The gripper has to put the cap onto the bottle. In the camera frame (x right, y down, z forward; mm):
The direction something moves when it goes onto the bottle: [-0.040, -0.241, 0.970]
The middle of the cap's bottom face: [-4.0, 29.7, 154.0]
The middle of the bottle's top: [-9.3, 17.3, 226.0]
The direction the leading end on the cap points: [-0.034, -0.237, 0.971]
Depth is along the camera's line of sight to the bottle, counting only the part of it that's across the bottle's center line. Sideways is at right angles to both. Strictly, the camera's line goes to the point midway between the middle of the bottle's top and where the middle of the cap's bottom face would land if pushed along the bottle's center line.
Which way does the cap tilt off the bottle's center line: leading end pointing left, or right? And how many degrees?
0 degrees
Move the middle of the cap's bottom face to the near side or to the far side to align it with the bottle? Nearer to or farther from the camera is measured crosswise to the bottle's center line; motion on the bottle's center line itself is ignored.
Far side
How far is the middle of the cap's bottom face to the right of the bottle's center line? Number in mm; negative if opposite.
2.4
